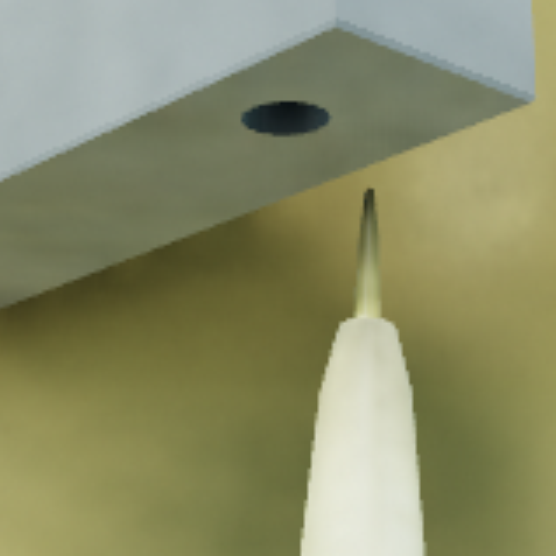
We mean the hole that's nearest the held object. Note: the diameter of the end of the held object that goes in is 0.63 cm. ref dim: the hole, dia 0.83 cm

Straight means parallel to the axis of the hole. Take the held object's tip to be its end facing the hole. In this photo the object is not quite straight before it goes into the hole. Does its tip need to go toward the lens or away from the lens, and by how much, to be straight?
Toward the lens, 10°
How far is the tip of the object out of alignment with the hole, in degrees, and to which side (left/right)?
3 degrees, right
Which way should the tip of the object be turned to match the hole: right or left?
Left
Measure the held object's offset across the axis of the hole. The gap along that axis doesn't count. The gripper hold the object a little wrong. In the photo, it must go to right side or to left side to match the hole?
Left side
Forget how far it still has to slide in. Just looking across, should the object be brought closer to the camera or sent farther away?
closer
